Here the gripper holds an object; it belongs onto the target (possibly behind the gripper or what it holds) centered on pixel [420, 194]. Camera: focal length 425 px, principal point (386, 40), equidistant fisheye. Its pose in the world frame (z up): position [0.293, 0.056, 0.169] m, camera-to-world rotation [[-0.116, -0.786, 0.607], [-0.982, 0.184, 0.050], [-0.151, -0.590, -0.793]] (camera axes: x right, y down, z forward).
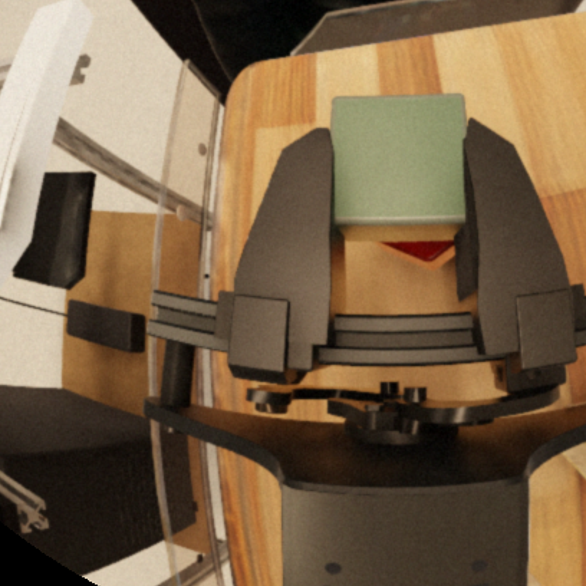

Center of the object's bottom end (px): (400, 189)
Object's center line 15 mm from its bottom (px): (398, 173)
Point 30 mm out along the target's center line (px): (411, 162)
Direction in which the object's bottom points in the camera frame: [0.06, 0.56, 0.82]
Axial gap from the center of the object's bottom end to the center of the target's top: 19.8 mm
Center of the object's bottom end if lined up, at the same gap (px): (415, 175)
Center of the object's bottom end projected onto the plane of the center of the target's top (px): (407, 206)
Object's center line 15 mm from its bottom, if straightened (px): (392, 171)
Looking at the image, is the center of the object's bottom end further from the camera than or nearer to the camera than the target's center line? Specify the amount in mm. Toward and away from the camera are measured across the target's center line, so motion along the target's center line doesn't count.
2.4 mm nearer
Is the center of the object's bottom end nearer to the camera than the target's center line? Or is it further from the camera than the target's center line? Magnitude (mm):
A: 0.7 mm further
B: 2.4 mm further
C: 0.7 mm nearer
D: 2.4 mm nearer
D
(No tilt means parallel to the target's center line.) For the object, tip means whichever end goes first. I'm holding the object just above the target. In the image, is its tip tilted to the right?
No
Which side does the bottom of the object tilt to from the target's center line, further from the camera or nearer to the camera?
Further
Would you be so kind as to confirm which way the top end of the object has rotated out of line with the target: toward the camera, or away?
Toward
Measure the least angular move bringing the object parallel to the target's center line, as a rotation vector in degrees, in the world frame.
[-5, 3, 0]
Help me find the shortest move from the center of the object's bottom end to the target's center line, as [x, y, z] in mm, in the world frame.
[3.2, -4.5, 0.0]
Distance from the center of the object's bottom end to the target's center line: 5.5 mm
